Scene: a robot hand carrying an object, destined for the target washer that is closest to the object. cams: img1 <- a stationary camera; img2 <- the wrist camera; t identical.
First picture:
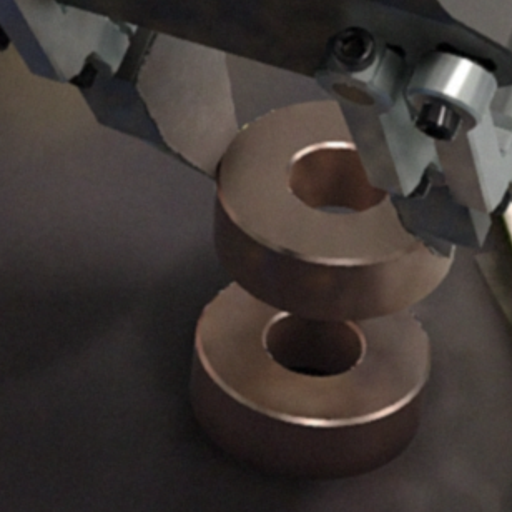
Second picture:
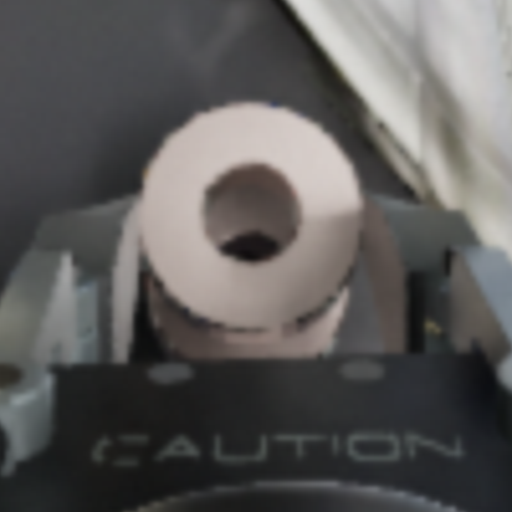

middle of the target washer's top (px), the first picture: (314, 341)
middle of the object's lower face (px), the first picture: (333, 239)
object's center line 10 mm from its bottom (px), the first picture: (337, 193)
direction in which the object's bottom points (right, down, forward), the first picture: [-0.03, 0.74, 0.68]
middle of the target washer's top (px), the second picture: (248, 276)
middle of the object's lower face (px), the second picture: (250, 229)
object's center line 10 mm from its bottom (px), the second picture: (250, 216)
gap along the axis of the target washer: 20 mm
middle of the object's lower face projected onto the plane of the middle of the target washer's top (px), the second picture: (246, 259)
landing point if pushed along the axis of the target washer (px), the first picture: (320, 330)
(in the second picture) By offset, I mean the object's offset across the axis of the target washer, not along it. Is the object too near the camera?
No
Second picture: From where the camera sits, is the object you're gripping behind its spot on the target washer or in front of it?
Behind
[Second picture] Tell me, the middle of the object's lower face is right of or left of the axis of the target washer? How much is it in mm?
1 mm left
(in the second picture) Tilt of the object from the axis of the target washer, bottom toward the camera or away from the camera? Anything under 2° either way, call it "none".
away
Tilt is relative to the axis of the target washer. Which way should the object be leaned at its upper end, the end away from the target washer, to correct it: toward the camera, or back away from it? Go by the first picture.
Back away from it
